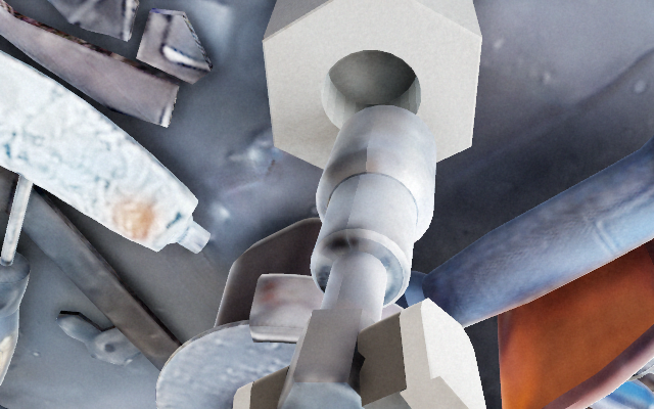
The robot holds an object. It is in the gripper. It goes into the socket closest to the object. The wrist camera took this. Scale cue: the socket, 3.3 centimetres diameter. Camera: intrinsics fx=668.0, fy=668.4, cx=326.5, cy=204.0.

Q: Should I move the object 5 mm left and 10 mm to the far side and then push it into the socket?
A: Not yet. That move goes the wrong way. Tilt the object's back end 5.2 degrees right and 7.5 degrees to the far side, pivoting on its leading end. Shift the object 5 mm left and 10 mm to the near side. Then push it straight in.
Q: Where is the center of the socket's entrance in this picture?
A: (370, 96)
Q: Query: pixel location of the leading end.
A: (385, 151)
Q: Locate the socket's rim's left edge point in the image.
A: (320, 95)
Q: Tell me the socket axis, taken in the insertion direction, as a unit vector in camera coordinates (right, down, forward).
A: [0.08, -0.61, 0.79]
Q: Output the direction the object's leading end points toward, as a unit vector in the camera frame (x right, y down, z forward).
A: [0.17, -0.50, 0.85]
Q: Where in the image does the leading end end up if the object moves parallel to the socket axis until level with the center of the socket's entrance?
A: (385, 123)
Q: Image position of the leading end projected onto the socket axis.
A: (369, 124)
